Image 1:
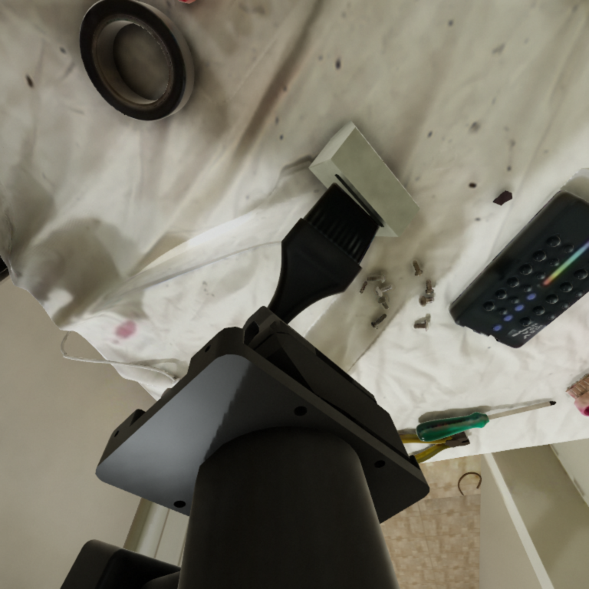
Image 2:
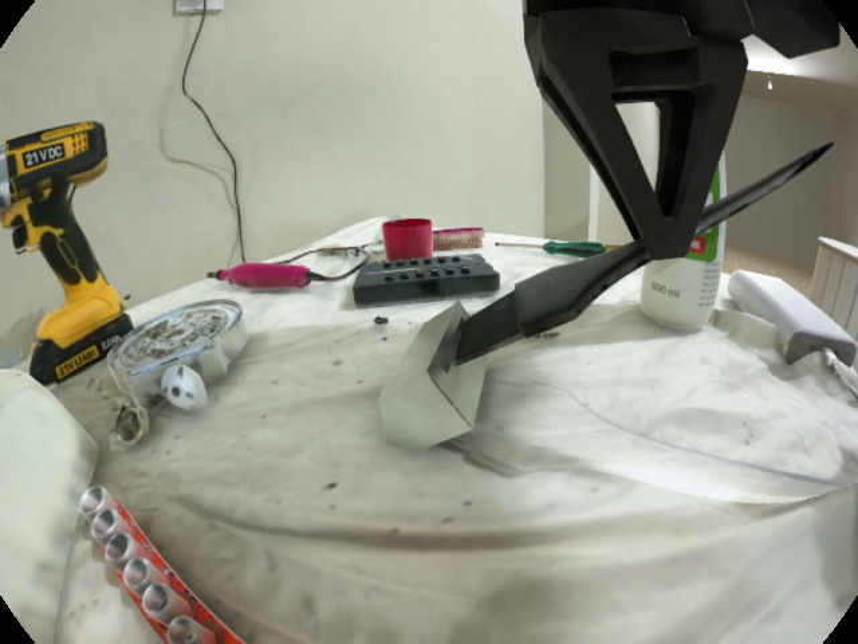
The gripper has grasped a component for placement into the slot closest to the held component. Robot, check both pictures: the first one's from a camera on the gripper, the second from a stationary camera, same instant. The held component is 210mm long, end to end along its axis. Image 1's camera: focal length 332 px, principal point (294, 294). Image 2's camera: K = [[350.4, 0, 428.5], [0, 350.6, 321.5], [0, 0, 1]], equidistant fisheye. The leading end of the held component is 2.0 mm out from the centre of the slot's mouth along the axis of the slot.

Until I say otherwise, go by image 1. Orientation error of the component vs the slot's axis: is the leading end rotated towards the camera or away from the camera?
Towards

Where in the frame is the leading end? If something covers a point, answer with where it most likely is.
(358, 204)

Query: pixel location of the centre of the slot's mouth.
(360, 202)

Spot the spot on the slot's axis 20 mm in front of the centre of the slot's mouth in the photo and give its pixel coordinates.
(340, 227)

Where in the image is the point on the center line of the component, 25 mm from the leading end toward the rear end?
(333, 238)

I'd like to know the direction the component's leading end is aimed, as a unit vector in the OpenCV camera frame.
[0.59, -0.81, 0.00]

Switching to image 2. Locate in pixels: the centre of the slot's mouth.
(456, 342)

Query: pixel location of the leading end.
(460, 340)

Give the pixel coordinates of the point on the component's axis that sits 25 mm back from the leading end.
(514, 314)

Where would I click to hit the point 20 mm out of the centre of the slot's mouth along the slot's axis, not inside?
(496, 319)

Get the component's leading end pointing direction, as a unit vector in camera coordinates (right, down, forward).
[-0.83, 0.42, 0.37]

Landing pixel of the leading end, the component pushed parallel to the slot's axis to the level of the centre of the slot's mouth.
(456, 342)

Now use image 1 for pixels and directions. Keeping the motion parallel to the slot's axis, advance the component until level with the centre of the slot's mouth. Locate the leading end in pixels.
(360, 202)
